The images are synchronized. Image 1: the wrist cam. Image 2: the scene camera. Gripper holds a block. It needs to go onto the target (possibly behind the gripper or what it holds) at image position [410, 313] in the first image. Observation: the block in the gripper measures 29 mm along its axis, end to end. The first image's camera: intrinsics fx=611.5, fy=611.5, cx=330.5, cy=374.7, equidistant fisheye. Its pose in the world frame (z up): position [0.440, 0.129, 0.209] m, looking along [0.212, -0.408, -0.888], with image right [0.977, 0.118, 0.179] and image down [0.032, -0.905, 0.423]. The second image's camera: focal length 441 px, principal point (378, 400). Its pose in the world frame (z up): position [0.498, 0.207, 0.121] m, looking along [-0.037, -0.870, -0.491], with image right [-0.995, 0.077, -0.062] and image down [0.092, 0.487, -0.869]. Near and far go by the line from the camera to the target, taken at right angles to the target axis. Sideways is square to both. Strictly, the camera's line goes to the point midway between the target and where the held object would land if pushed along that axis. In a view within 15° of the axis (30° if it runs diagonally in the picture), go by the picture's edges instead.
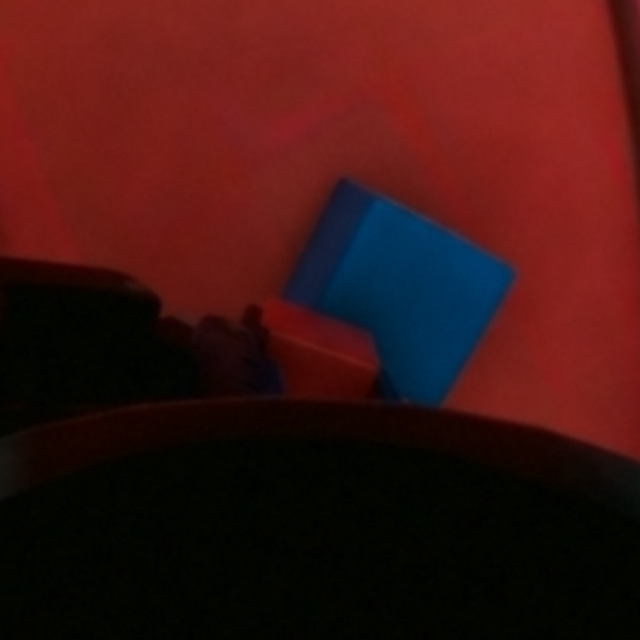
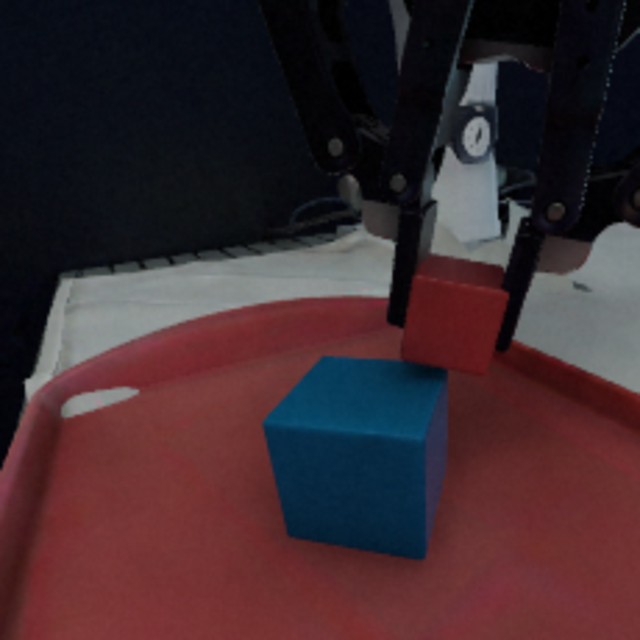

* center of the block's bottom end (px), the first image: (303, 361)
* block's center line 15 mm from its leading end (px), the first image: (301, 380)
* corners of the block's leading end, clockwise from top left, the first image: (270, 294), (372, 331), (334, 424), (236, 391)
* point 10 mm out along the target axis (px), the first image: (421, 325)
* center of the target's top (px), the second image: (363, 388)
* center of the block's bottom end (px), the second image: (443, 350)
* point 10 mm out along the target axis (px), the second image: (360, 360)
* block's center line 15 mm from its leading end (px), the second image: (453, 311)
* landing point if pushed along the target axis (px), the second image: (443, 362)
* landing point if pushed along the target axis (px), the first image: (301, 355)

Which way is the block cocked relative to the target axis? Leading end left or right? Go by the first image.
right

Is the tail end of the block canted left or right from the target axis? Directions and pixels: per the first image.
left

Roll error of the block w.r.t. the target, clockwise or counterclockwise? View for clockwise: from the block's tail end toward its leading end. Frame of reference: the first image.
counterclockwise

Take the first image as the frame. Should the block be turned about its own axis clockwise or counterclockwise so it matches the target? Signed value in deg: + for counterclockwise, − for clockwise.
-5.8

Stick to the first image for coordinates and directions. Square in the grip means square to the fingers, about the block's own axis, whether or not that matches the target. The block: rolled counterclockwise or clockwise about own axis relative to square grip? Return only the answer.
counterclockwise

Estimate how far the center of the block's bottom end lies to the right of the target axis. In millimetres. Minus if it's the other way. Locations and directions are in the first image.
-32.5

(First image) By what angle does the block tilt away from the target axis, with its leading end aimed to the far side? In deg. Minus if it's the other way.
10.2
